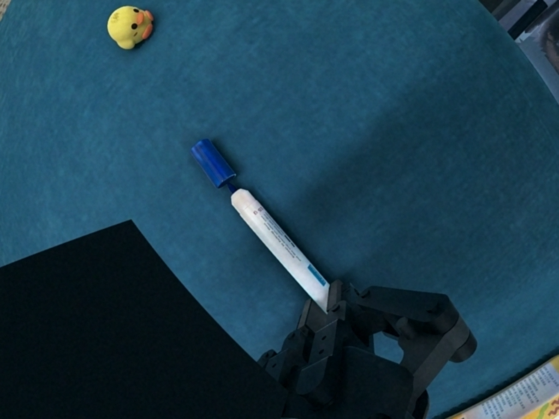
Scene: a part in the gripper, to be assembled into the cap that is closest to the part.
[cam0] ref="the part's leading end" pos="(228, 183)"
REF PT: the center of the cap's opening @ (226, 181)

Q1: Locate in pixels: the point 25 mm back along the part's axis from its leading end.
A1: (253, 213)

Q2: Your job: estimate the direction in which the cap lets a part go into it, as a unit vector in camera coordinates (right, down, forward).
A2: [-0.61, -0.79, 0.00]

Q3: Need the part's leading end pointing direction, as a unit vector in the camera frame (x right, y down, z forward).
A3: [-0.65, -0.76, 0.02]

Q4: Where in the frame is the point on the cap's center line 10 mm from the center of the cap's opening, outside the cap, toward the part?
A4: (235, 194)

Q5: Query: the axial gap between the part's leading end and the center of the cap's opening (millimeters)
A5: 1.1

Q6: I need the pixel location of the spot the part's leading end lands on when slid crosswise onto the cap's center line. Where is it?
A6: (227, 183)

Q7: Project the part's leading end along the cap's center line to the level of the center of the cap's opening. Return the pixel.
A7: (227, 181)

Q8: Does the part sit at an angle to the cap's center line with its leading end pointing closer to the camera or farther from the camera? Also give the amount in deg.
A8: 1° farther

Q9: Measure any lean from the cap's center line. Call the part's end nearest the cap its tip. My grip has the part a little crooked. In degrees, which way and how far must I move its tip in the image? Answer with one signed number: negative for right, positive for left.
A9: -3°

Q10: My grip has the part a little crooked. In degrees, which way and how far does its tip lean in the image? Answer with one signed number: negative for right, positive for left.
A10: 3°

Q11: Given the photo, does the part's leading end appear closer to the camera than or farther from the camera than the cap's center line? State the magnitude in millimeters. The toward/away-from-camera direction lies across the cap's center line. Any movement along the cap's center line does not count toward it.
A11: Unclear from this view: somewhere between 7.0 mm closer and 7.0 mm farther. A closer look or another angle would help.

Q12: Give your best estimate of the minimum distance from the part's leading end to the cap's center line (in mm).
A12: 2.0
